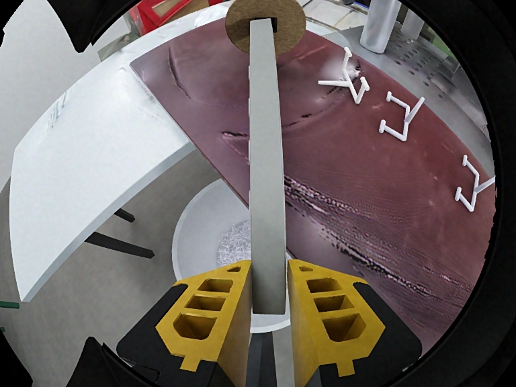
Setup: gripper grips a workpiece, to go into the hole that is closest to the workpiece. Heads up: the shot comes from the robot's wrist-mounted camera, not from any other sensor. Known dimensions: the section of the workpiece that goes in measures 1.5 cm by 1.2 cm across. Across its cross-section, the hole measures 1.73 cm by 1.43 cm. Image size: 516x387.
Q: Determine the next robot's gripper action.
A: Tilt the workpiece's back end 13° nearer to the camera, pivoting on its leading end. Turn it 8° clockwise, as seen from its back end. Shift the workpiece 3.2 mm to the right and 3.6 mm further from the camera. Then guide it straight in.
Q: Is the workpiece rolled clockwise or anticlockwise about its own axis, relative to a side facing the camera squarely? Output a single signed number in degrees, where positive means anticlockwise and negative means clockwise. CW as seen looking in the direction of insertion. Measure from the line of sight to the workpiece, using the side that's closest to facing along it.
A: 7
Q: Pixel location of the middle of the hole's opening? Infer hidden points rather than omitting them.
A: [265, 25]
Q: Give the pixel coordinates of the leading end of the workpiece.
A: [261, 25]
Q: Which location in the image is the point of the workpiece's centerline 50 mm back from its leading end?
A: [263, 69]
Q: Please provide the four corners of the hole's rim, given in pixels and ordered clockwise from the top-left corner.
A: [254, 17], [277, 17], [276, 32], [255, 33]
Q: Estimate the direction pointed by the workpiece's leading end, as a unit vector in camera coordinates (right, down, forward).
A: [-0.02, -0.99, 0.16]
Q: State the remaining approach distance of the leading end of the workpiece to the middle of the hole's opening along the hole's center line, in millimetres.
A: 8.0 mm
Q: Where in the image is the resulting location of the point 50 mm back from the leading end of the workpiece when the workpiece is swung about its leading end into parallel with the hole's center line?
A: [263, 55]
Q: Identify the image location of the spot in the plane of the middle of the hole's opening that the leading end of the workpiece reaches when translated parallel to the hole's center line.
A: [261, 21]
